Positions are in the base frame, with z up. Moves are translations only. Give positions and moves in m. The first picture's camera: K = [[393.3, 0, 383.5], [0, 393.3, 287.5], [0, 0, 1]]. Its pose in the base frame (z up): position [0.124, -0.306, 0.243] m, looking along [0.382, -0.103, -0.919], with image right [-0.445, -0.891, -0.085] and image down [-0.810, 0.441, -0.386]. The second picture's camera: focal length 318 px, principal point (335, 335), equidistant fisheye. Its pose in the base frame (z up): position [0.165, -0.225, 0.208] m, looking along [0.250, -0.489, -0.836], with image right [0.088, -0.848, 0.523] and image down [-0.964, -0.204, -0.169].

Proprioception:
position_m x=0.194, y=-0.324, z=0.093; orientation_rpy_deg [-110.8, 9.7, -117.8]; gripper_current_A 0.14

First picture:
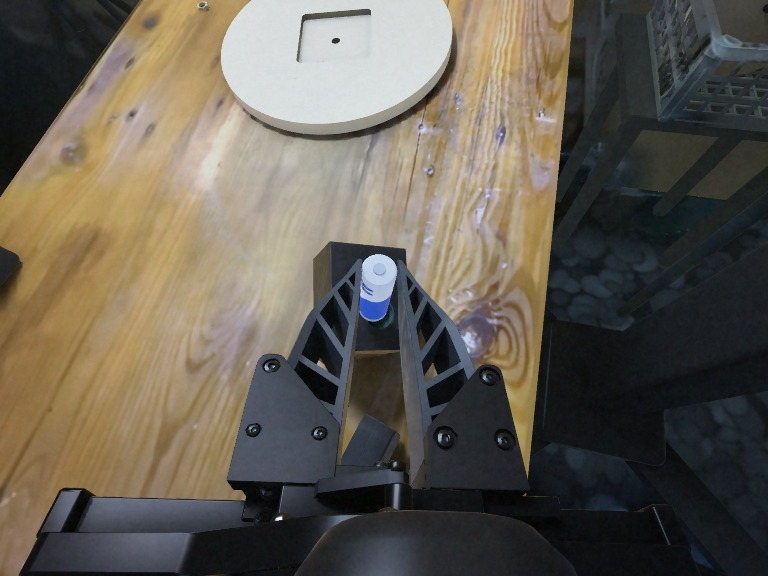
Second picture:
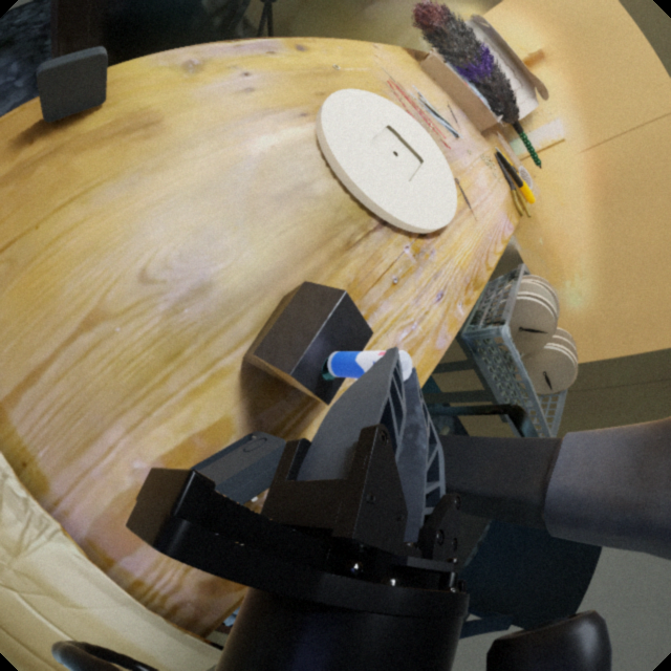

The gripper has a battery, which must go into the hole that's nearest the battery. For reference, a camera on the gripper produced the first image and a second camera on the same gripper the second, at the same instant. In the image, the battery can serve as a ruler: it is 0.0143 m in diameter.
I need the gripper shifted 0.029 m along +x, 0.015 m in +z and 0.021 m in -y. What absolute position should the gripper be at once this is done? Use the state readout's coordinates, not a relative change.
x=0.223, y=-0.345, z=0.108

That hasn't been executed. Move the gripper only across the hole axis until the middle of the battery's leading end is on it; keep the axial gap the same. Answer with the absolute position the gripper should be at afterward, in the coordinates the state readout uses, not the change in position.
x=0.191, y=-0.329, z=0.090

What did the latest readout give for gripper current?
0.14 A
